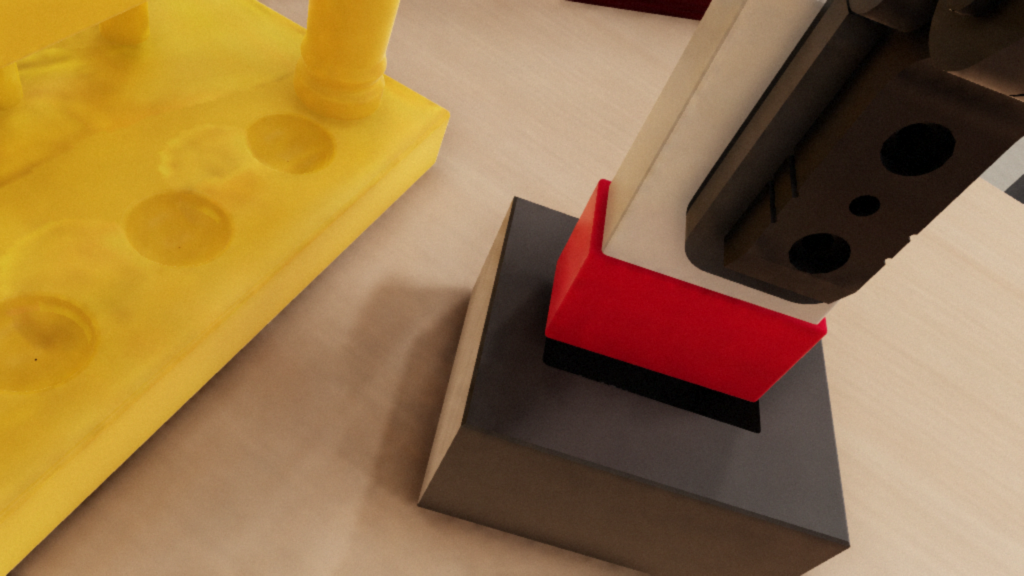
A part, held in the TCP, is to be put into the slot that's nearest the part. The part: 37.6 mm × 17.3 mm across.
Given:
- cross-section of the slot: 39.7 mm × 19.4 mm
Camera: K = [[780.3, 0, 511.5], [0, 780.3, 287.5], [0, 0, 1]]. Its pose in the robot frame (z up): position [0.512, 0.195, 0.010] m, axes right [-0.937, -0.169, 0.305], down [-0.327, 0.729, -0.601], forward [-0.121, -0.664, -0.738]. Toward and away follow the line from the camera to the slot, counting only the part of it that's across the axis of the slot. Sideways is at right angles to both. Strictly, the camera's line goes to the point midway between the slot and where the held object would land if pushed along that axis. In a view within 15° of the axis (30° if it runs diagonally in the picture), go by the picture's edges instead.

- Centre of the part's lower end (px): (653, 331)
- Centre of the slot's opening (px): (655, 353)
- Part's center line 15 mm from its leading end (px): (693, 277)
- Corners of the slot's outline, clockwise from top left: (555, 276), (755, 345), (761, 434), (541, 363)
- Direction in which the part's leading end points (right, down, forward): [-0.28, 0.60, 0.75]
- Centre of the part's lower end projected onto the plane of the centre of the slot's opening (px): (643, 343)
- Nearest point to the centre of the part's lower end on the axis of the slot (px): (665, 341)
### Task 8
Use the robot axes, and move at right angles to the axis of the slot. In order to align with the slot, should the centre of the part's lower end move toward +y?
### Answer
Yes
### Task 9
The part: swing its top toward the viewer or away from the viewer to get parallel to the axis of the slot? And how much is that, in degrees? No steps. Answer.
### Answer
Away, 1°
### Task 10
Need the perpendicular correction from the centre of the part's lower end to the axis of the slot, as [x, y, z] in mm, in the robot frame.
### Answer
[-2.3, 1.4, 0.0]
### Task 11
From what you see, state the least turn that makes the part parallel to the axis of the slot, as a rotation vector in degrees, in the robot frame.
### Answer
[1, -1, 0]
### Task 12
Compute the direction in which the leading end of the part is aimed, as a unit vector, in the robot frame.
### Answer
[-0.02, -0.01, -1.00]
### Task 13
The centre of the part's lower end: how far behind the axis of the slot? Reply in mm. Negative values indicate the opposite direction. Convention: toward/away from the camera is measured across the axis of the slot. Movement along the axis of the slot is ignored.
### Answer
0.2
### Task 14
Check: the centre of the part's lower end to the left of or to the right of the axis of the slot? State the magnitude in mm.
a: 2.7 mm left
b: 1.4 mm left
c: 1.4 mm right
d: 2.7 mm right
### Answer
a
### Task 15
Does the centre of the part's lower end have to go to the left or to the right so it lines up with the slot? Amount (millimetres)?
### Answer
Right, 2.7 mm
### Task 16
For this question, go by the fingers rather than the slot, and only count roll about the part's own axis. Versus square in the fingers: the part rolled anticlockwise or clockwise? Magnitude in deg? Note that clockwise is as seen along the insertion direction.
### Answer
Anticlockwise, 1°
